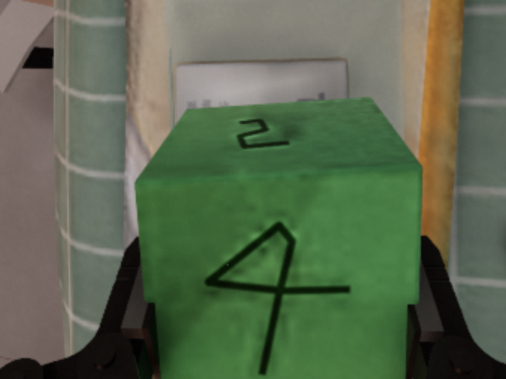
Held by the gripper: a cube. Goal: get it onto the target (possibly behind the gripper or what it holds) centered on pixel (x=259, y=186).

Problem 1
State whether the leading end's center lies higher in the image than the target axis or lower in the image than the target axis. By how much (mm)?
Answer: Higher, 0.8 mm
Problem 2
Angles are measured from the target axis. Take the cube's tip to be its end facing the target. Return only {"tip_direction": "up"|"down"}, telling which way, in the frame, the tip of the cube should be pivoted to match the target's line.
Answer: {"tip_direction": "down"}
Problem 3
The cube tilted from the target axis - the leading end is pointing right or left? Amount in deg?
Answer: Left, 9 degrees
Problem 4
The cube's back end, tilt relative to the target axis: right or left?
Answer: Right
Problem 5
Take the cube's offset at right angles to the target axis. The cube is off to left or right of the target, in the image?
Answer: Right
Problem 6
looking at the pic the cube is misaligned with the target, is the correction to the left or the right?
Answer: to the left
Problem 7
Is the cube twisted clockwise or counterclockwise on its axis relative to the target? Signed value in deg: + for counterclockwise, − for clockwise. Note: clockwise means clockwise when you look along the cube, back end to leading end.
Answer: -1
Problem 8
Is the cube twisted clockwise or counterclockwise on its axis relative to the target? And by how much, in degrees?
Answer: Clockwise, 1 degree
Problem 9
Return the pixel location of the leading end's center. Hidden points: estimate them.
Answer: (279, 195)
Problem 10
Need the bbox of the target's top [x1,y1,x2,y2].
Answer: [164, 46, 364, 331]
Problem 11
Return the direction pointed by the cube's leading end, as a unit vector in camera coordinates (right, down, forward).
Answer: [0.06, -0.19, 0.98]
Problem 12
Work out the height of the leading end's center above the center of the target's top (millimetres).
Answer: 15.0 mm
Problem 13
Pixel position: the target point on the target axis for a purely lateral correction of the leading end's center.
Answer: (251, 195)
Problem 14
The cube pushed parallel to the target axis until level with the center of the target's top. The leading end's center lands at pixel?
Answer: (285, 185)
